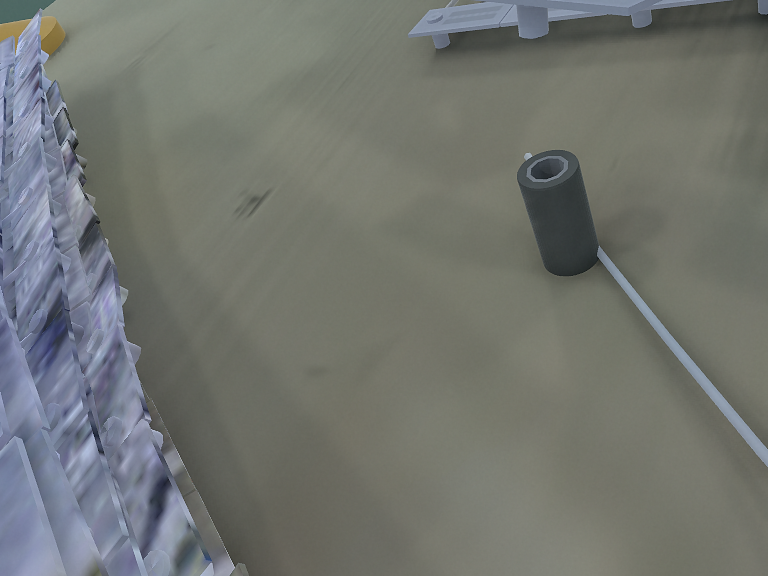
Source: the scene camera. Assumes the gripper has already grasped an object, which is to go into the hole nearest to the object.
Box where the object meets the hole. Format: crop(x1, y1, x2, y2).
crop(420, 0, 700, 280)
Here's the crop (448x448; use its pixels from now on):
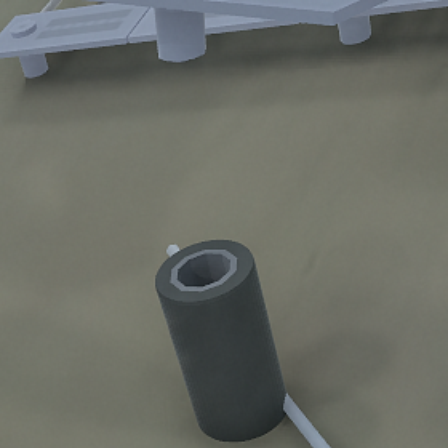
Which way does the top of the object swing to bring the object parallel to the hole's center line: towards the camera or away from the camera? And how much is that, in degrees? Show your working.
If it were straight, the object would be seen about 64° from end-on
It's seen about 74° from end-on
Its top leans 74 - 64 = 10° away from the camera, so its bottom points towards the camera
=> 10° towards
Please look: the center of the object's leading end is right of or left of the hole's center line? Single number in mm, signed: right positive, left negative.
4.6
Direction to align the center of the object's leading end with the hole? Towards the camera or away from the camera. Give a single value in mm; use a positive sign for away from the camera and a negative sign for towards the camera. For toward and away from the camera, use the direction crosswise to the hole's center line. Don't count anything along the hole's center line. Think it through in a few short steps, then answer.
Bottom at [182, 53], hole at [203, 270]
Gap along the axis ≈ 29.8 mm
Pushed straight in, it lands at [228, 237]
Its miss has a component of 24.5 px away from the camera
Scale that way ≈ 3.95 px/mm
Offset = 24.5 / 3.95 = 6.2 mm
=> -6.2
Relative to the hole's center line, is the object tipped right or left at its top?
Right
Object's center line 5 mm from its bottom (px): [179, 14]
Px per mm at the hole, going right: 7.2
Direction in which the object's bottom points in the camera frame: [0.17, 0.83, 0.54]
